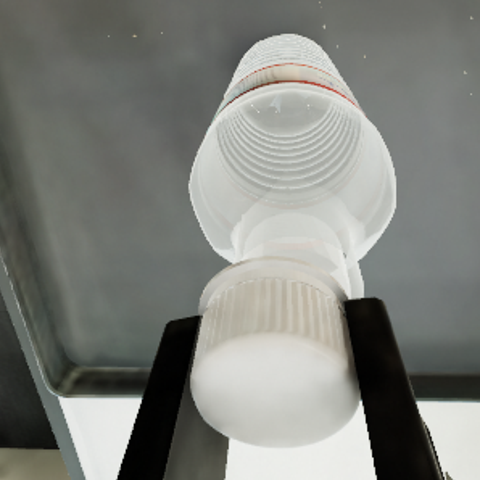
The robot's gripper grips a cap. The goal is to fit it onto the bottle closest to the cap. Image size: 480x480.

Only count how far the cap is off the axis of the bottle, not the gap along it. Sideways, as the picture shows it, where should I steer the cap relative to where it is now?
Further right

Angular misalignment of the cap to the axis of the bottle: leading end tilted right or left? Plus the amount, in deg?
1° left

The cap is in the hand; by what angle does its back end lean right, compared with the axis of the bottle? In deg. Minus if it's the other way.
1

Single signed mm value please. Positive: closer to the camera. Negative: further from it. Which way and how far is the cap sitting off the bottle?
1.9

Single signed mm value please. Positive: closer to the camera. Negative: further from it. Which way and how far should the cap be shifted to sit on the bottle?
-1.9

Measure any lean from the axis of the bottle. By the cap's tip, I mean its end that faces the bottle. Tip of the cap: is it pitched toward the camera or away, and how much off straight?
Toward, 4°

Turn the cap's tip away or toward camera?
away

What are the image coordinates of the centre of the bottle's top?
x=293, y=296

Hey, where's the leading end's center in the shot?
x=274, y=314

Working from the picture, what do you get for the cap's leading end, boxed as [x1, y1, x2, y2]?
[199, 254, 351, 365]

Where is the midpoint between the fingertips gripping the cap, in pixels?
x=281, y=342

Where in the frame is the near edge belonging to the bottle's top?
x=294, y=248

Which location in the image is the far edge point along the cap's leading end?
x=274, y=365

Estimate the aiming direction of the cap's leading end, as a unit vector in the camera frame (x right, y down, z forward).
[0.07, -0.44, 0.90]

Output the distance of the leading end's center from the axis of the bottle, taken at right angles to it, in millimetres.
4.1
